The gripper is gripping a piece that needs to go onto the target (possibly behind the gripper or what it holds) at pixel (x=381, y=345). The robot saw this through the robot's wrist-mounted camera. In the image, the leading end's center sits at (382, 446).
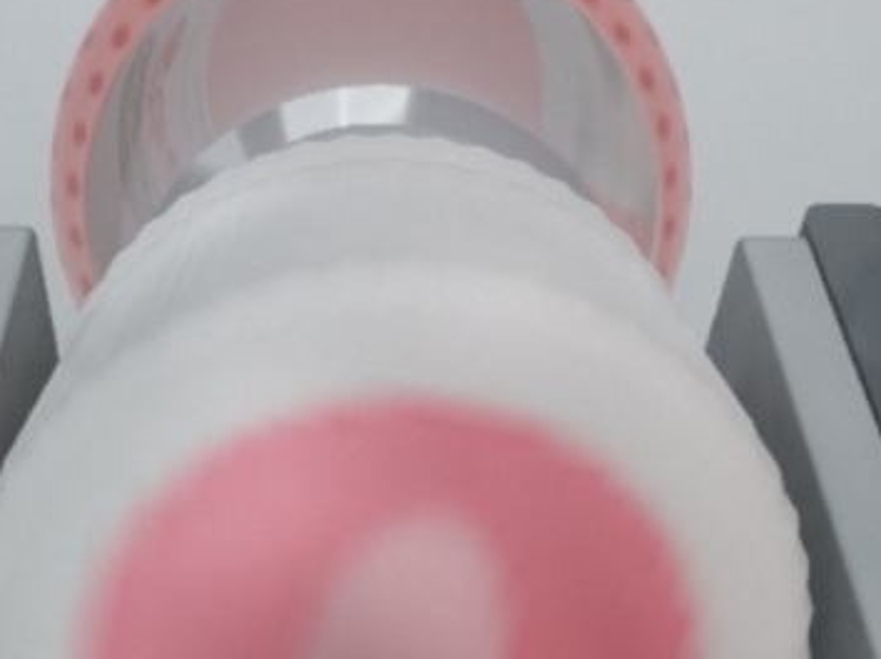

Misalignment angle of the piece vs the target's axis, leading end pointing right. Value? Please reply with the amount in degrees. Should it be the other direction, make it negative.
0

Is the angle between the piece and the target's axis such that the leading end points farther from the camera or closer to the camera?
closer

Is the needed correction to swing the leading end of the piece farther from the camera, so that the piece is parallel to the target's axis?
yes

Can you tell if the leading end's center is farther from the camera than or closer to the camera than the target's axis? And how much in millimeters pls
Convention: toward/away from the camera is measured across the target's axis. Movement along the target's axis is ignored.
0 mm
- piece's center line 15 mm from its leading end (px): (393, 634)
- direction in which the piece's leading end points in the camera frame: [-0.08, -0.26, 0.96]
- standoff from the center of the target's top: 16 mm
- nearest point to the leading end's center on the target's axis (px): (386, 441)
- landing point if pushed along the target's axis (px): (378, 349)
